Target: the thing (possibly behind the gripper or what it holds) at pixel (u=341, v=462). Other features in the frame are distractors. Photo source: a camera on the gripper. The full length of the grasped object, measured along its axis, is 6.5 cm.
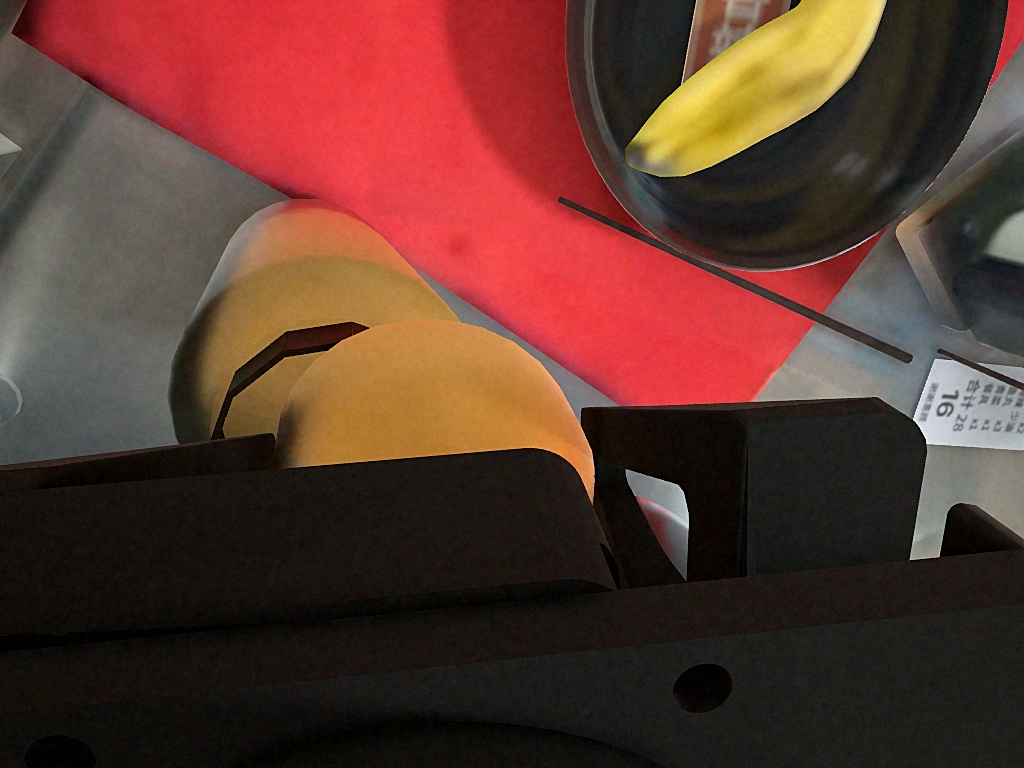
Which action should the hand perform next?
Tilt the grasped object's back end 5° right and 8° toward the camera, pivoting on its leading end. Move the grasped object 18.7 mm left and 4.1 mm away from the camera. Then push it straight on.
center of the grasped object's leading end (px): (430, 454)
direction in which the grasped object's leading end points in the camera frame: [-0.13, -0.47, 0.87]
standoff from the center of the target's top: 10.5 mm
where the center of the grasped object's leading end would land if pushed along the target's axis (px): (425, 434)
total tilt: 9°
